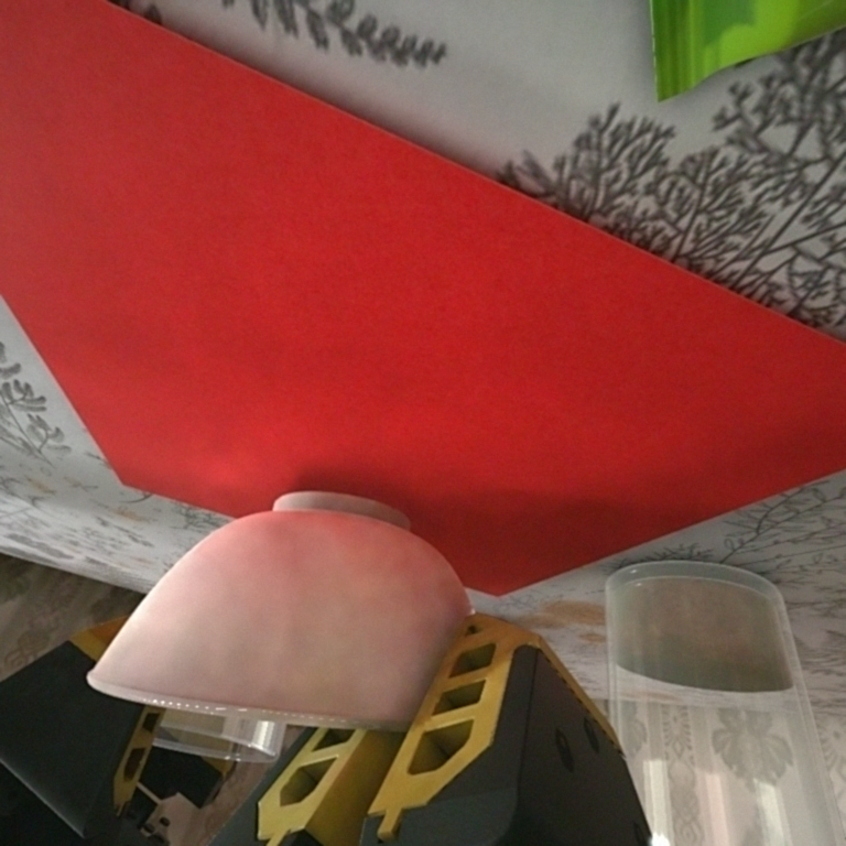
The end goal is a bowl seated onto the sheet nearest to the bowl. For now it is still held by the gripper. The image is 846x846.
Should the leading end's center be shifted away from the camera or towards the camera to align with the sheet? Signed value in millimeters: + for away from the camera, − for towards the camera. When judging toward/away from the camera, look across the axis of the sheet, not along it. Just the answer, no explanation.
-30.7
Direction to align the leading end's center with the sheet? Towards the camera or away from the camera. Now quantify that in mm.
Towards, 30.7 mm
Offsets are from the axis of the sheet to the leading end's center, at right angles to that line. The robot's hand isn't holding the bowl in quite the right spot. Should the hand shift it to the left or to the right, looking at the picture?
It should shift it to the right.
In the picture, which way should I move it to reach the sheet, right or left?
right
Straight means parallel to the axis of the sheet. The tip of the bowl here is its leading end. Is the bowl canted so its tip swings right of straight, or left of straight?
Left
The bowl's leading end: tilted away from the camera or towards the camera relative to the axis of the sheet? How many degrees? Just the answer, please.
Towards, 4.8°
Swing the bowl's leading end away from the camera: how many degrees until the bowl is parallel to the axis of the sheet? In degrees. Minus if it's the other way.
4.8
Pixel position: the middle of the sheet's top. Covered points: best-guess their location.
[362, 465]
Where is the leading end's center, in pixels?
[343, 514]
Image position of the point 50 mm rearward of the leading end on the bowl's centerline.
[314, 667]
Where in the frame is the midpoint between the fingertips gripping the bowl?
[464, 627]
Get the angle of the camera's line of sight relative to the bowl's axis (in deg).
74.7°
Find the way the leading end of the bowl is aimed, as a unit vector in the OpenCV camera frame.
[0.10, -0.88, 0.47]
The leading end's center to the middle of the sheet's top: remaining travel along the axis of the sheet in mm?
6.3 mm
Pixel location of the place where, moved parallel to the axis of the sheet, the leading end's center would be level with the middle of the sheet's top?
[348, 499]
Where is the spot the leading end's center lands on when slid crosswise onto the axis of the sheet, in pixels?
[357, 482]
